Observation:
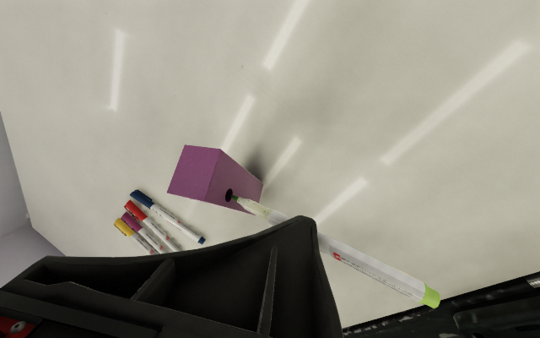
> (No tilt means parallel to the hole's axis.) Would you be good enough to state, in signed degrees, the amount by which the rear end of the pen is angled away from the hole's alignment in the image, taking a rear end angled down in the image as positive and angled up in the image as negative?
+13.4°
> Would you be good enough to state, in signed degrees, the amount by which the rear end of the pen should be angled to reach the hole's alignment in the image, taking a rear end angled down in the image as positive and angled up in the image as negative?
-13.4°
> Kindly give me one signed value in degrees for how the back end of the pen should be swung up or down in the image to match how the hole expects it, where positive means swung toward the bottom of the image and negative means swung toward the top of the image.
-13.4°
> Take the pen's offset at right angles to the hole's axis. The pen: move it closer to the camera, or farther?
Closer
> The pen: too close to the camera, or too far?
Too far
